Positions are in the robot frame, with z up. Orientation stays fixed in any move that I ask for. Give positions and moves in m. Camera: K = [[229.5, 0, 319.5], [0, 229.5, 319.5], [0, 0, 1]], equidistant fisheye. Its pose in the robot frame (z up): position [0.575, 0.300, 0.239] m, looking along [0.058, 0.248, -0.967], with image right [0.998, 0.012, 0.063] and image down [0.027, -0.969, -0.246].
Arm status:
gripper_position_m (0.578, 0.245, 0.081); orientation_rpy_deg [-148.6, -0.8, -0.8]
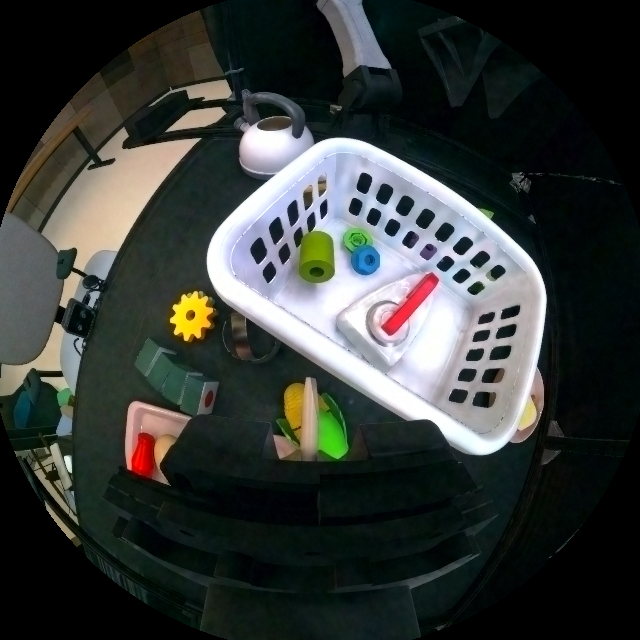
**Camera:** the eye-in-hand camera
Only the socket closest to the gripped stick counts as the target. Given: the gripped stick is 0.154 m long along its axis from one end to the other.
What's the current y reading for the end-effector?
0.245
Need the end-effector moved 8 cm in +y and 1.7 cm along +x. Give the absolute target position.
(0.595, 0.325, 0.081)
